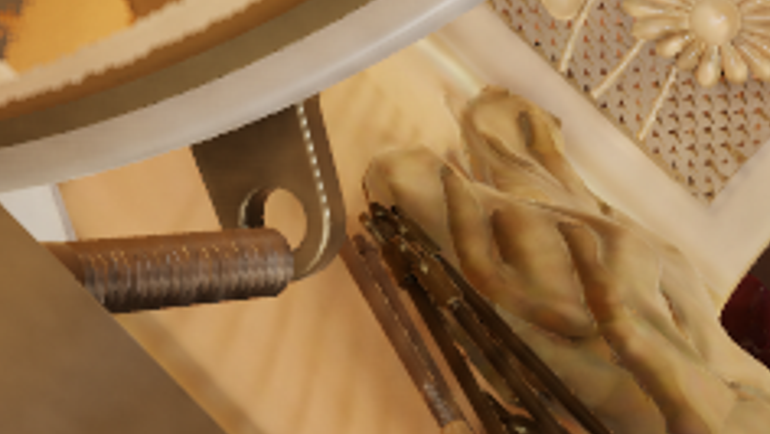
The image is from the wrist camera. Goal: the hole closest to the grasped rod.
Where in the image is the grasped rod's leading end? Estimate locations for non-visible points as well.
(273, 261)
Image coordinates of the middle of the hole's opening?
(274, 222)
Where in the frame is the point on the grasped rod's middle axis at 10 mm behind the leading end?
(196, 268)
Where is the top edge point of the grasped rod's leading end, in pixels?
(267, 226)
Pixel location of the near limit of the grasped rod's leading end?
(298, 254)
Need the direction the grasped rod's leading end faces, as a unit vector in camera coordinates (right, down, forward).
[0.70, 0.08, 0.71]
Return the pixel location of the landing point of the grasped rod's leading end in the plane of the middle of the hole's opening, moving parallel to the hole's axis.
(330, 245)
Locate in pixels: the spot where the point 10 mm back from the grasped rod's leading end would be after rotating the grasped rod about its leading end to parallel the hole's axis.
(219, 275)
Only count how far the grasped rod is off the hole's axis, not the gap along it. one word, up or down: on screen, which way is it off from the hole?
down
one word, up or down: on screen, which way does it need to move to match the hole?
up
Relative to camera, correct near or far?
Far
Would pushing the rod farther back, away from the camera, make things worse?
No
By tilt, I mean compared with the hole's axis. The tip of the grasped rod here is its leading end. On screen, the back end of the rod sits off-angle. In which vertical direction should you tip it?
Down
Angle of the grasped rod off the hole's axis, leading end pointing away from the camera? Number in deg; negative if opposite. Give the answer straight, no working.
-13
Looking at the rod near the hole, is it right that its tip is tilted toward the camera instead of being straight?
Yes
